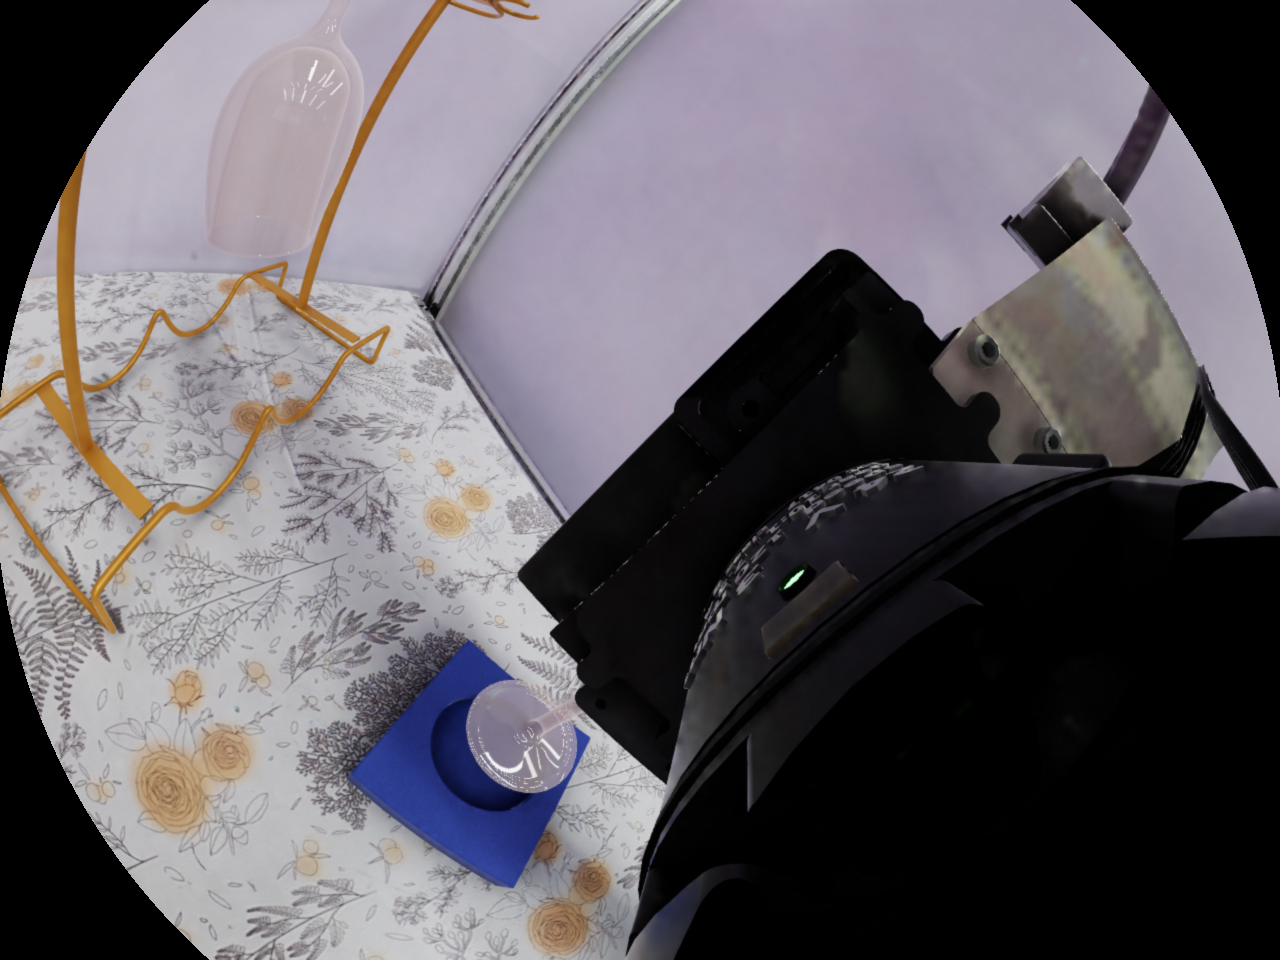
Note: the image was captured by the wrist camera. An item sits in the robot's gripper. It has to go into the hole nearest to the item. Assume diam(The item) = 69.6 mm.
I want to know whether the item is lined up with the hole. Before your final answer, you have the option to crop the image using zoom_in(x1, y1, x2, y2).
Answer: zoom_in(360, 580, 660, 880)
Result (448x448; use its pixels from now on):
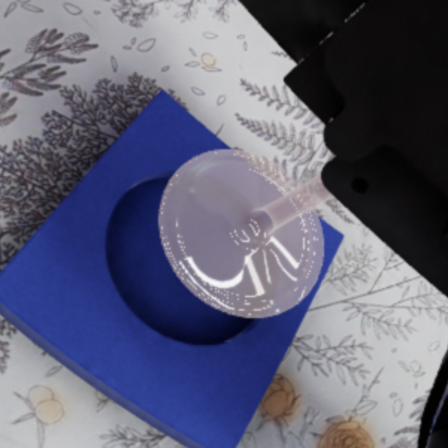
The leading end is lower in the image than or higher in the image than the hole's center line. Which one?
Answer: higher
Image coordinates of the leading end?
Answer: (243, 232)
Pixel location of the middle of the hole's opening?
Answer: (195, 255)
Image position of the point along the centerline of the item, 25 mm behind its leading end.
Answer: (273, 216)
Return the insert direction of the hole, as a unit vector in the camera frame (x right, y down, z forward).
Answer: [-0.61, 0.64, 0.47]
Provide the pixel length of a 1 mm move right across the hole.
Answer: 2.6
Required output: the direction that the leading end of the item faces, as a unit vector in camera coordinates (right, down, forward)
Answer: [-0.61, 0.64, 0.46]
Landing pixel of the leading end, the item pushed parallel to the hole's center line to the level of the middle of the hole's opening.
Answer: (236, 235)
